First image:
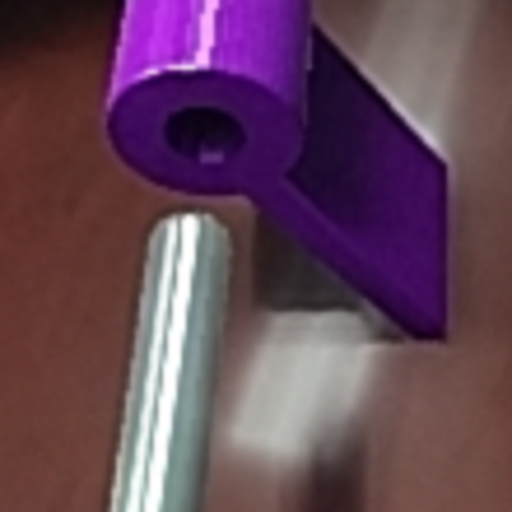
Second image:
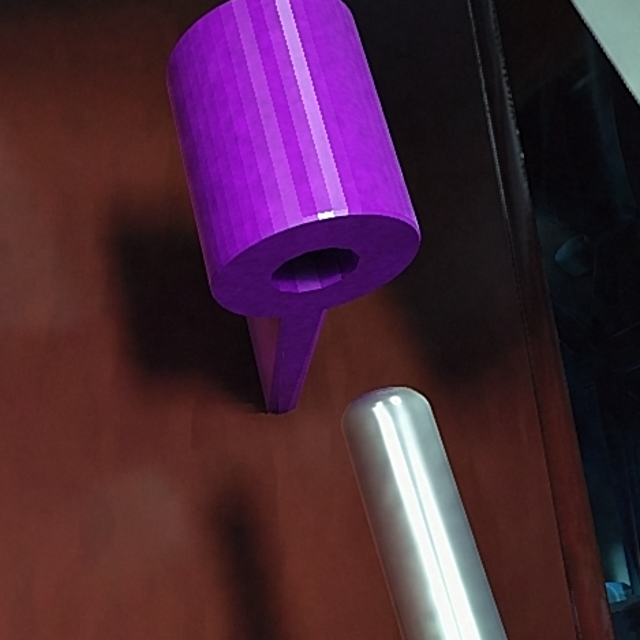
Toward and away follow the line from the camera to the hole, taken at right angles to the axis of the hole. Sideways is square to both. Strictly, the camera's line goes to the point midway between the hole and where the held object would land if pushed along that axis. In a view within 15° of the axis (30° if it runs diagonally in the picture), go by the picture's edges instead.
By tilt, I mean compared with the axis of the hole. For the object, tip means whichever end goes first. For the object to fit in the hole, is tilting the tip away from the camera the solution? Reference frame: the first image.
No
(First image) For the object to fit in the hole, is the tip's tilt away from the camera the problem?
Yes
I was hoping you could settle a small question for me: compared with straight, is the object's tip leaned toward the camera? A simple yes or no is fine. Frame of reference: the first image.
No
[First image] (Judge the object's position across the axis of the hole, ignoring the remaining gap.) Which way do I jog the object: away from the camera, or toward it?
away
